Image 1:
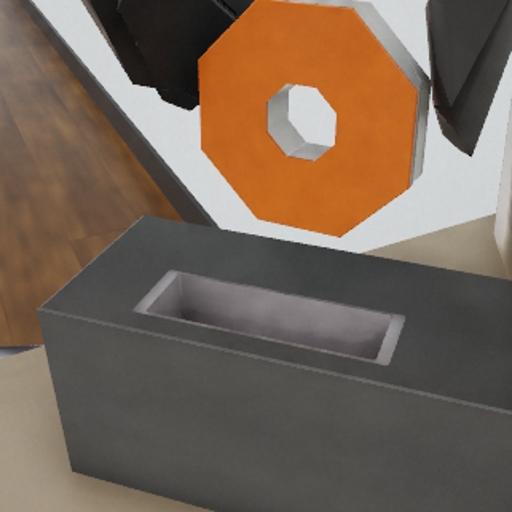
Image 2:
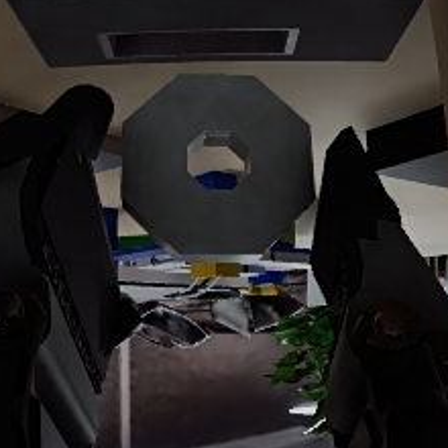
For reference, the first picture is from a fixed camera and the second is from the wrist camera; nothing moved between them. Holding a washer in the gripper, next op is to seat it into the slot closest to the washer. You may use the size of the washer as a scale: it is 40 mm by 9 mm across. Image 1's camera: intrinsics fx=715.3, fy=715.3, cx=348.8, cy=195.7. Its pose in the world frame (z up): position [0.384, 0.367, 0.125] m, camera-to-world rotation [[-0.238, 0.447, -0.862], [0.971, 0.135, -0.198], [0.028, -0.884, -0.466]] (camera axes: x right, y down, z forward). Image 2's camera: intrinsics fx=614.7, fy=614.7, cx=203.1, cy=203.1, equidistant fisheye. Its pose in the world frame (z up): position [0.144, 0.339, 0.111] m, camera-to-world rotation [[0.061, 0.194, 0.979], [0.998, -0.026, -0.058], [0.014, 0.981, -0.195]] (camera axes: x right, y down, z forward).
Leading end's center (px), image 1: (307, 219)
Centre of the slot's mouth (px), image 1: (269, 313)
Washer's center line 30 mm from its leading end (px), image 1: (312, 60)
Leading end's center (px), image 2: (215, 82)
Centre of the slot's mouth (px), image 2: (198, 43)
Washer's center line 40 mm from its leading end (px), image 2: (218, 259)
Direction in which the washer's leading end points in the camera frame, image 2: [-0.01, -0.96, 0.28]
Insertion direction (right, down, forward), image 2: [-0.01, -0.98, 0.20]
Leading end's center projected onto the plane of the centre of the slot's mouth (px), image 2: (213, 23)
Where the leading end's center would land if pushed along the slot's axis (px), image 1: (307, 286)

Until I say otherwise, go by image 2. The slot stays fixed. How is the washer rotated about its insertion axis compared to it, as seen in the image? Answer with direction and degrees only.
clockwise 5.3 degrees

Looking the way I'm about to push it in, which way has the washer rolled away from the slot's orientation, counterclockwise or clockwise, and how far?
Clockwise, 5.3°.

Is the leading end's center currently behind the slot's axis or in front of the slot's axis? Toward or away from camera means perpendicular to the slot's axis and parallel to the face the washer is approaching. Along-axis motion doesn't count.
In front

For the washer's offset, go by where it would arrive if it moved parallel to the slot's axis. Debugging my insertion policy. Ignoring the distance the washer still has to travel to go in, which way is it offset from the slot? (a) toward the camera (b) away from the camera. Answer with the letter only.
a

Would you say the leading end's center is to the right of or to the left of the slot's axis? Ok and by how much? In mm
Right, 3.8 mm

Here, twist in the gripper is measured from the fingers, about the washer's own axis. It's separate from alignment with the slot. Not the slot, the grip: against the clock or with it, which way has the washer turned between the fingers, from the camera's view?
with

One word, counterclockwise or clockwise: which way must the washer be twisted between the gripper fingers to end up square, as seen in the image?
counterclockwise
